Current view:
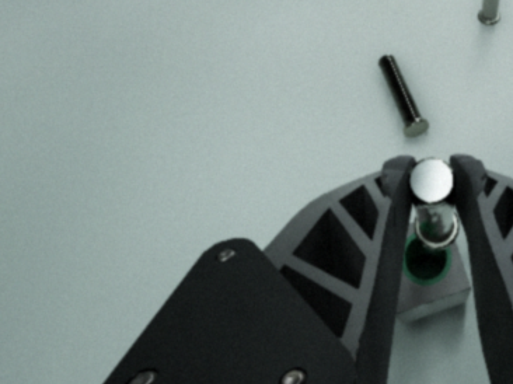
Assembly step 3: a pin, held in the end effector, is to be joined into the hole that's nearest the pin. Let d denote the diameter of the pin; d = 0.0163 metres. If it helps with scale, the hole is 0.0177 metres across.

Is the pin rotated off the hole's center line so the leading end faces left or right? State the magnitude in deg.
right, 1°

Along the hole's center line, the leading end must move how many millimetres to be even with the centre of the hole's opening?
Can't tell exactly when looking along the axis: probably 15 to 35 mm. A side view would settle it.
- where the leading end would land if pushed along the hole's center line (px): (437, 247)
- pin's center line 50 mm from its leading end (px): (432, 189)

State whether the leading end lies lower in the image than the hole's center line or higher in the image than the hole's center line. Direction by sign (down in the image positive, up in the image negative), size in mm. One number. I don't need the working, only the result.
-4

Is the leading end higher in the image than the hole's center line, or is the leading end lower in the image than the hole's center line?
higher
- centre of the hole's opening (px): (425, 256)
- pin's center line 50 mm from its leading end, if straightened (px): (434, 172)

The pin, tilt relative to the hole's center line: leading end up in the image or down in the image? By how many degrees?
up, 5°

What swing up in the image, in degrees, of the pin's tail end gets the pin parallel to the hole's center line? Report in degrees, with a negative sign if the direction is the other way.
5

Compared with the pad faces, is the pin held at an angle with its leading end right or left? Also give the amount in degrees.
right, 1°
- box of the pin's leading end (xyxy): [414, 203, 459, 250]
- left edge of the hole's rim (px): (404, 256)
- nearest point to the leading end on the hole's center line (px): (422, 236)
